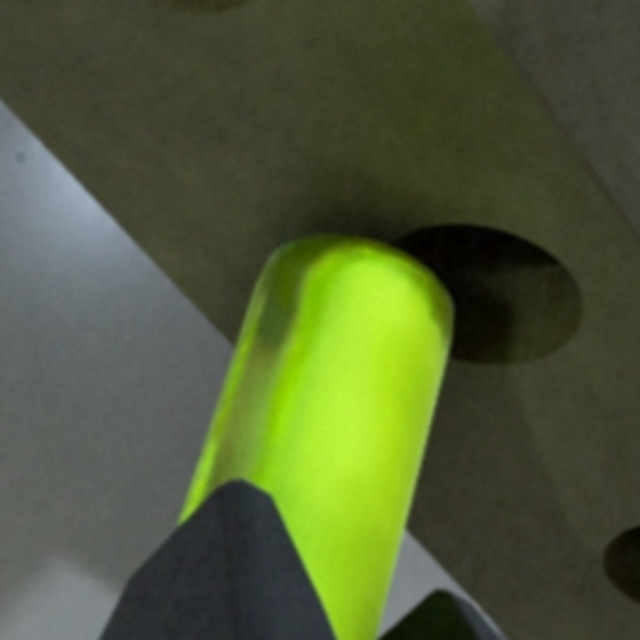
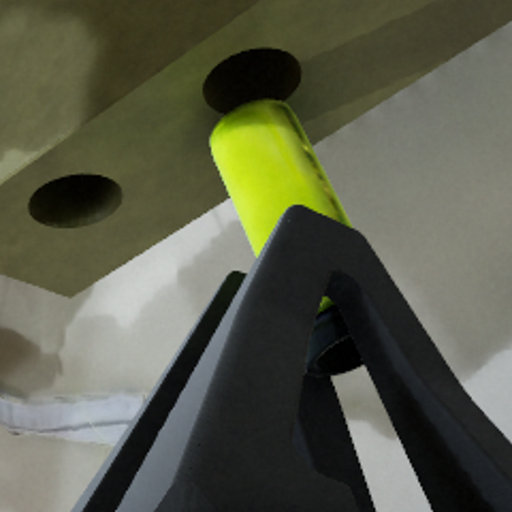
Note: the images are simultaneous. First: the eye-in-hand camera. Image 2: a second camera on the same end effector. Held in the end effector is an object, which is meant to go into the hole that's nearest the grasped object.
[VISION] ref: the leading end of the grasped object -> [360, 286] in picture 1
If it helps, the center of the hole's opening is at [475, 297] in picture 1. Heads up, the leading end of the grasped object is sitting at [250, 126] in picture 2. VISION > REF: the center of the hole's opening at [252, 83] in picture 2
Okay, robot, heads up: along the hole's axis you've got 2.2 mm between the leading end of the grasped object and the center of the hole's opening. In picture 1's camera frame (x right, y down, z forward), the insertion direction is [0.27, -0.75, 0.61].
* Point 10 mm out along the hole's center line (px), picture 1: [455, 387]
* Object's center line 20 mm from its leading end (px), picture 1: [302, 487]
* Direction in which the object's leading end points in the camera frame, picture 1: [0.28, -0.82, 0.50]
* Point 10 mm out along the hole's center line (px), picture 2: [265, 125]
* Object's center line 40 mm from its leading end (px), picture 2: [335, 307]
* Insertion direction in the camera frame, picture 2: [-0.25, -0.76, 0.60]
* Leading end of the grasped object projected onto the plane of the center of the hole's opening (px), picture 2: [247, 117]
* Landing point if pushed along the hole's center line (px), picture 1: [366, 267]
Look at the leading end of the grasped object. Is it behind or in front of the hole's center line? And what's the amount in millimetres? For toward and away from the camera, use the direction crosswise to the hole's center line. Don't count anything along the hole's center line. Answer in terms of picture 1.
0 mm
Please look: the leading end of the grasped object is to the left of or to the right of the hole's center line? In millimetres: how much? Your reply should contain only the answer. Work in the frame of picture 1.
Left, 10 mm
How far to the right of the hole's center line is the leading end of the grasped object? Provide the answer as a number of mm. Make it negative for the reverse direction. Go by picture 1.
-10
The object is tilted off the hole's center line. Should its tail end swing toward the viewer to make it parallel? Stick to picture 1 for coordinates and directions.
Yes
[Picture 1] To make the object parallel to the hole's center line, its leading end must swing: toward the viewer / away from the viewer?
Away
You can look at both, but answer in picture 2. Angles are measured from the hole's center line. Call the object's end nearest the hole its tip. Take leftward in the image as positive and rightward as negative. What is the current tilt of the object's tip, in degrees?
7°
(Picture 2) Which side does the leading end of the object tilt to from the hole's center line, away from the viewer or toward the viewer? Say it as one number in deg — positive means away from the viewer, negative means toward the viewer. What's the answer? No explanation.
-2
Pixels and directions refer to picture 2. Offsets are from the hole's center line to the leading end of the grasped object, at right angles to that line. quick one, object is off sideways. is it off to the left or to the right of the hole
to the left
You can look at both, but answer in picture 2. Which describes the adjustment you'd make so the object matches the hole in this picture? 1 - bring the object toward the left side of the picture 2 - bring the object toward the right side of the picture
2
